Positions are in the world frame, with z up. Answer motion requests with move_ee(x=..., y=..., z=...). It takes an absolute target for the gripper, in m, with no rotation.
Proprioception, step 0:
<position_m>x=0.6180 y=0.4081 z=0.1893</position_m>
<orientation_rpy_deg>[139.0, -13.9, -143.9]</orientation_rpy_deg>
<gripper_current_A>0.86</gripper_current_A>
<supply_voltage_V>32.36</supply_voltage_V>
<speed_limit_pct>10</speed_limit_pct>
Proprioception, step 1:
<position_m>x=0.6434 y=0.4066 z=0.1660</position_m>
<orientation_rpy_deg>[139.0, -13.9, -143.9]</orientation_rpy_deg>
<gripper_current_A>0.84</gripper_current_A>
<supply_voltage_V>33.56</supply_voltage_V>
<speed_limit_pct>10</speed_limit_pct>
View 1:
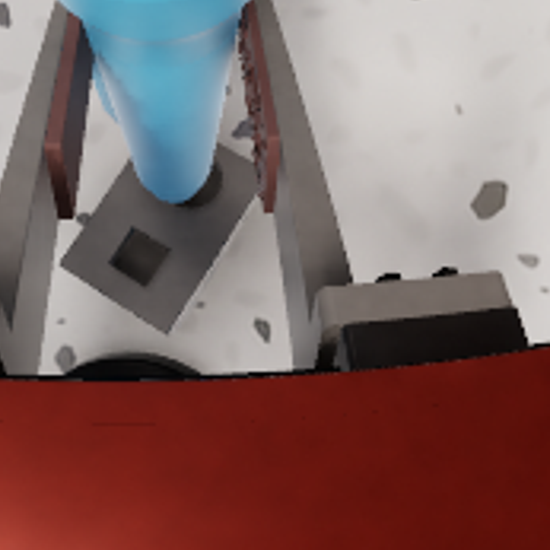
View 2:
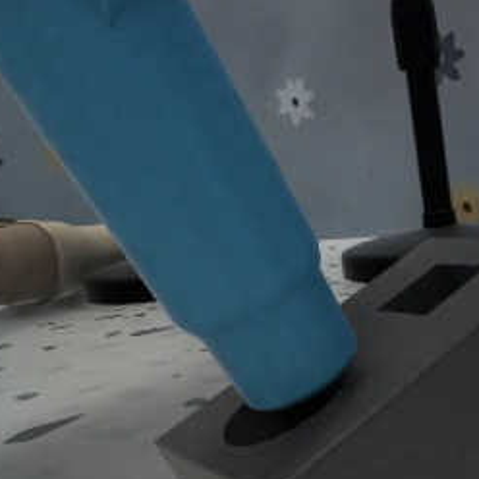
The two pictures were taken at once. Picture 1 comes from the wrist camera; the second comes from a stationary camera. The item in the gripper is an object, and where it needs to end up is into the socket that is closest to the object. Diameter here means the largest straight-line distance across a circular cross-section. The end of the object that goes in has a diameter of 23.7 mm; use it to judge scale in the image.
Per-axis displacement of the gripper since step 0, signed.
x=0.0254 y=-0.0015 z=-0.0233
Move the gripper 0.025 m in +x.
move_ee(x=0.6684, y=0.4066, z=0.1660)
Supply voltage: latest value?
33.56 V
